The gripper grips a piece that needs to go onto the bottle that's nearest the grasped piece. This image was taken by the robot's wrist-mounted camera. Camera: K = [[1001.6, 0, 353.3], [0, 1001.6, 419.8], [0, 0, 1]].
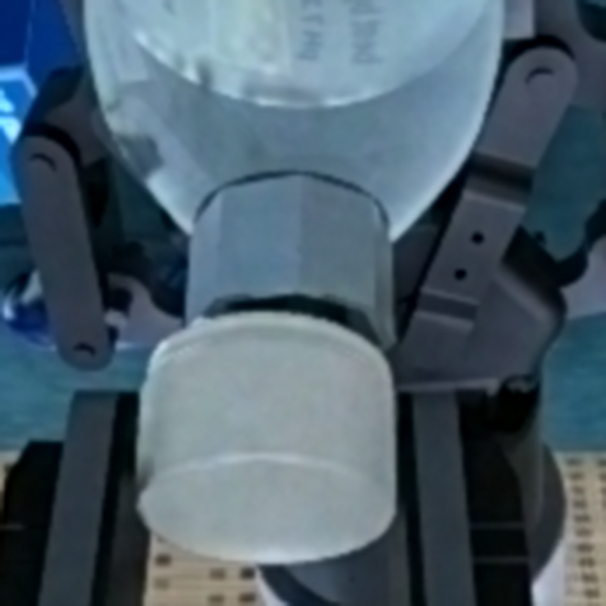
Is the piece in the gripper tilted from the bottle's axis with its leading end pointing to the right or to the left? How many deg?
0°
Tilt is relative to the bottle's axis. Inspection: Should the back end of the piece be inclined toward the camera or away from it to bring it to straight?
The back end should be inclined 6° away from the camera.
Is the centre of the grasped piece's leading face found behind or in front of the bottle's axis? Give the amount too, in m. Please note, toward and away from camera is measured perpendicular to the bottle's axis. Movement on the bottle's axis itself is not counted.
behind, 0.004 m
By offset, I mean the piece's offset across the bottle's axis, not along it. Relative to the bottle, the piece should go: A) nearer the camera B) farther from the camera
A
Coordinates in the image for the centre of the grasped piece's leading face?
[270, 379]
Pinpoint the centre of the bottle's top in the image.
[290, 339]
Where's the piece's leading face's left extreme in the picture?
[149, 376]
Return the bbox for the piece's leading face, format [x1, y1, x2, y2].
[148, 310, 390, 436]
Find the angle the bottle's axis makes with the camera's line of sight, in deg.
63°
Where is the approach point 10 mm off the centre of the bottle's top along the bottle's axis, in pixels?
[289, 414]
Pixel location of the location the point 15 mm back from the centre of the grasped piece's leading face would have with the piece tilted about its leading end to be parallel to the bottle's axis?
[268, 494]
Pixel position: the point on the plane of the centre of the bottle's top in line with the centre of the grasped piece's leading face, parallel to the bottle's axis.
[271, 352]
